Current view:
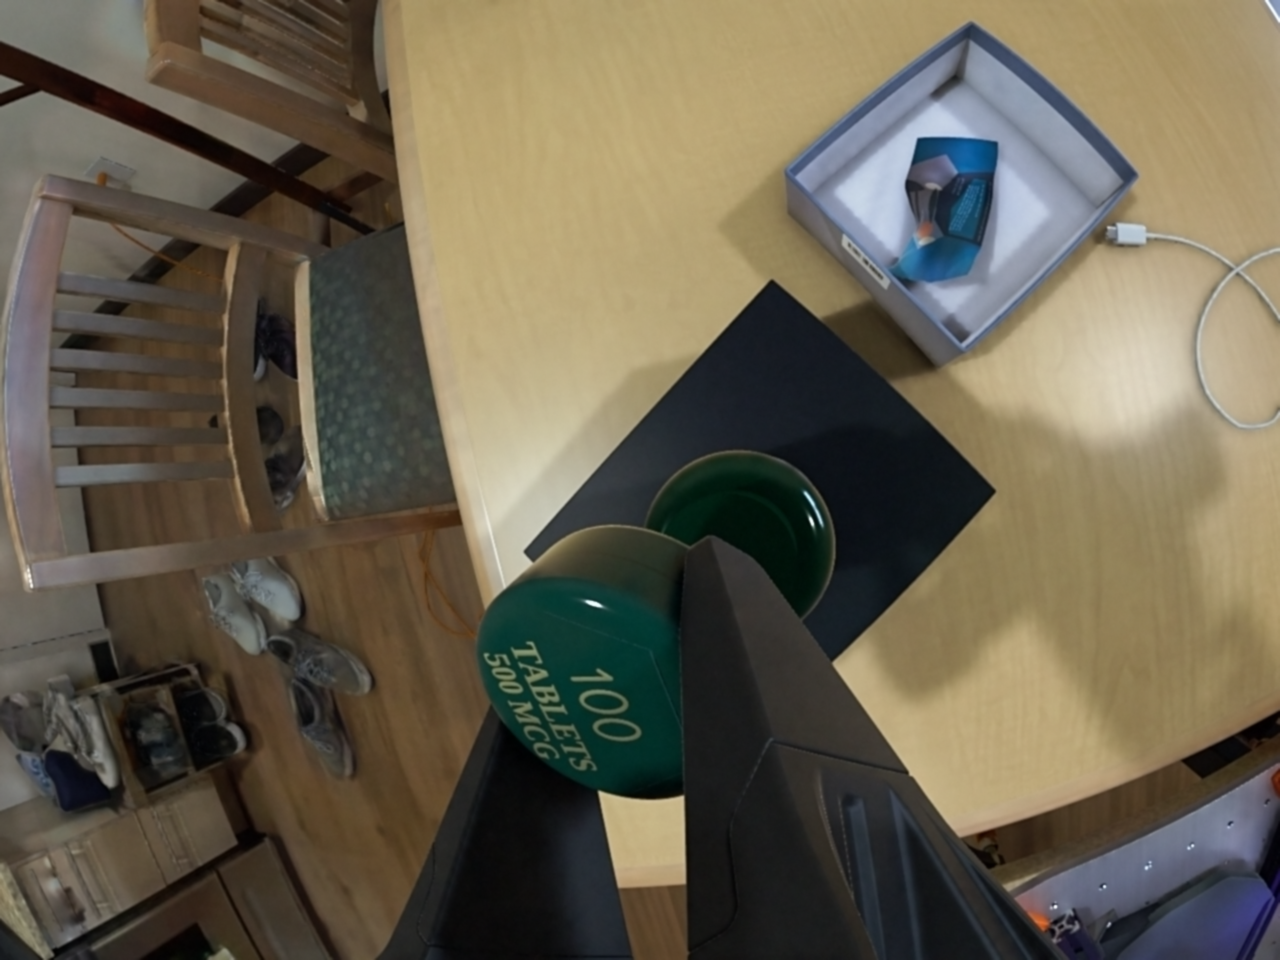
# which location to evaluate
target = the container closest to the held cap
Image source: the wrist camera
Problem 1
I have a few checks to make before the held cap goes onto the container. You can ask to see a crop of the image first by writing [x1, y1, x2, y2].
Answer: [440, 420, 880, 860]
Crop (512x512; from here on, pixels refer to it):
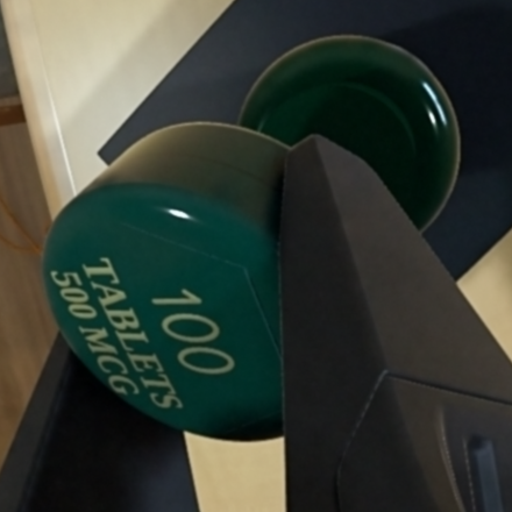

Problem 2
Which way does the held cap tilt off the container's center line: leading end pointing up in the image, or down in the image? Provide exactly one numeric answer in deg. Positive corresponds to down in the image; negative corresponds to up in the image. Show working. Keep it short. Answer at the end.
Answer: Leading end at (234, 251)
10 mm back along its center line: (203, 297)
If it were straight, that would be at (214, 272)
The difference has a component of 27.5 px down in the image
At about 7.64 px/mm, that's 27.5 / 7.64 = 3.6 mm
Its back end leans asin(3.6 / 10) = 21° that way, so its leading end points up in the image
Answer: -21

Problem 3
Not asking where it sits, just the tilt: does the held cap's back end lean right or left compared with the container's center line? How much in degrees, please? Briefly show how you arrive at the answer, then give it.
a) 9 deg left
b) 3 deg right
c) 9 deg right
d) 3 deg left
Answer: Leading end at (234, 251)
10 mm back along its center line: (203, 297)
If it were straight, that would be at (214, 272)
The difference has a component of 12.9 px left
At about 7.86 px/mm, that's 12.9 / 7.86 = 1.6 mm
Its back end leans asin(1.6 / 10) = 9° that way, so its leading end points right
Answer: a

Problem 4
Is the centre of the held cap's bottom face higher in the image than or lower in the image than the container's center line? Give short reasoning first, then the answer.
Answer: Leading end at (234, 251), container at (332, 168)
Gap along the axis ≈ 42.3 mm
Pushed straight on, it lands at (288, 194)
Its miss has a component of 27.5 px down in the image
Scale that way ≈ 5.22 px/mm
Offset = 27.5 / 5.22 = 5.3 mm
Answer: Lower

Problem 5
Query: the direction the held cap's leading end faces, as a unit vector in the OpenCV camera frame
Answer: [0.38, -0.38, 0.84]

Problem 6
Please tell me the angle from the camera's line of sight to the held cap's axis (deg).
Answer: 43

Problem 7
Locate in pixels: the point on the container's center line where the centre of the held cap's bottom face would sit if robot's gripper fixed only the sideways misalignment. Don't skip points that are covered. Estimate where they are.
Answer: (297, 216)
